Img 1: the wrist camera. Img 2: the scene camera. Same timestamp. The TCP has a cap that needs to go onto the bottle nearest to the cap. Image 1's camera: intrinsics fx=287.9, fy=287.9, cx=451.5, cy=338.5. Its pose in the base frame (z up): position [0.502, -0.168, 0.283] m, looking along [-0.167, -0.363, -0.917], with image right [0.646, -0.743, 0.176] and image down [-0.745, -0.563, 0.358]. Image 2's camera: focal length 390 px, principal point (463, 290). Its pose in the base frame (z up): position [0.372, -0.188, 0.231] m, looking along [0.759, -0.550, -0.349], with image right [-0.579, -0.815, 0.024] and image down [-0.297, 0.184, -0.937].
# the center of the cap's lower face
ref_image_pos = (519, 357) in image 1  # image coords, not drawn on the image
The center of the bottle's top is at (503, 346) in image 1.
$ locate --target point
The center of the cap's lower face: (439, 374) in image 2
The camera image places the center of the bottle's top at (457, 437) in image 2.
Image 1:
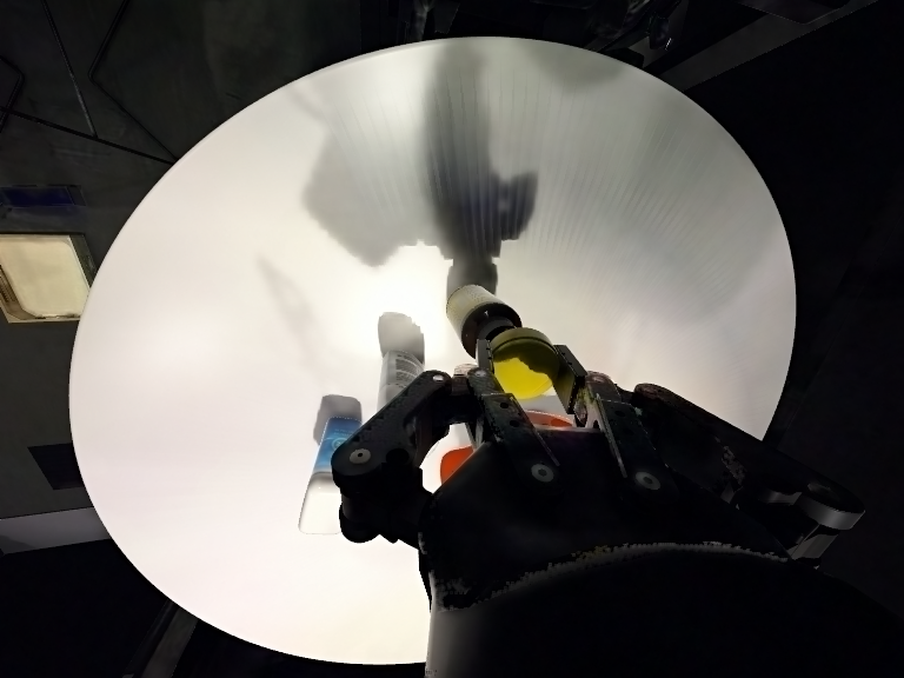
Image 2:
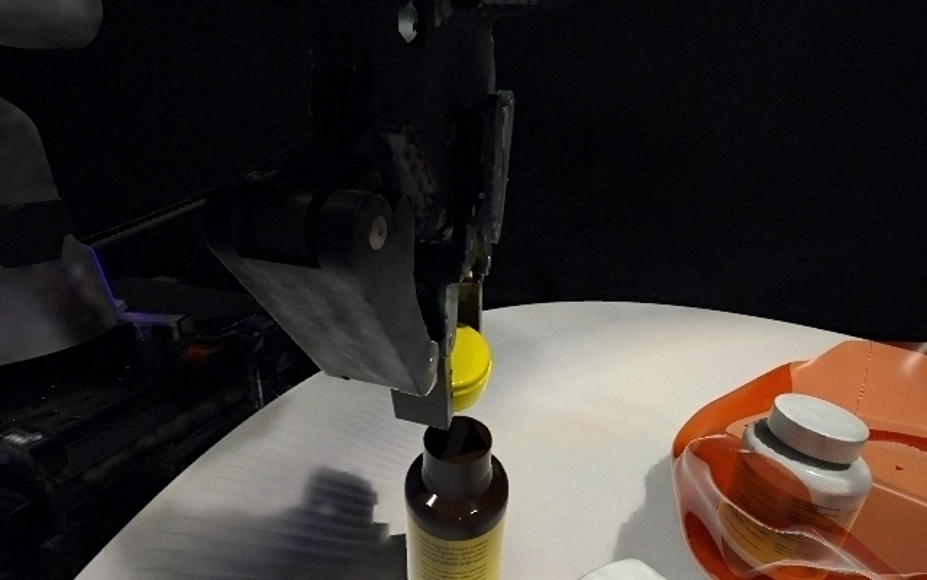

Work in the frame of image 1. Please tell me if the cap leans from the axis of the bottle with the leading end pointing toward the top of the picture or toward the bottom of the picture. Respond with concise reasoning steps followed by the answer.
Leading end at (519, 357)
10 mm back along its center line: (521, 367)
If it were straight, that would be at (526, 365)
The difference has a component of 2.7 px toward the bottom of the picture
At about 1.64 px/mm, that's 2.7 / 1.64 = 1.6 mm
Its rear end leans asin(1.6 / 10) = 9° that way, so its leading end points toward the top of the picture
Final answer: Up
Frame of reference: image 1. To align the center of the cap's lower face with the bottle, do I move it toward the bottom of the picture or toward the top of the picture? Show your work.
Leading end at (519, 357), bottle at (503, 346)
Gap along the axis ≈ 34.2 mm
Pushed straight on, it lands at (499, 336)
Its miss has a component of 10.2 px toward the top of the picture
Scale that way ≈ 1.34 px/mm
Offset = 10.2 / 1.34 = 7.6 mm
Final answer: Down
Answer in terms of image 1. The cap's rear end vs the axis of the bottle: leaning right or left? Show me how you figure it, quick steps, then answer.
Leading end at (519, 357)
10 mm back along its center line: (521, 367)
If it were straight, that would be at (526, 365)
The difference has a component of 3.7 px left
At about 1.72 px/mm, that's 3.7 / 1.72 = 2.2 mm
Its rear end leans asin(2.2 / 10) = 13° that way, so its leading end points right
Final answer: Left
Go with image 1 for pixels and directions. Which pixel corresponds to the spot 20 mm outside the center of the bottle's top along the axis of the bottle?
(514, 358)
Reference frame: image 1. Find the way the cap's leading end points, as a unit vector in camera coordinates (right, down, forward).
[0.04, -0.51, 0.86]
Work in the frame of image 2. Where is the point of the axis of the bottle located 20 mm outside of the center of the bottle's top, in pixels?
(458, 400)
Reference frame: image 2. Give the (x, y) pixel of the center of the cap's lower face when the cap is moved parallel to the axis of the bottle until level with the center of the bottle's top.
(439, 439)
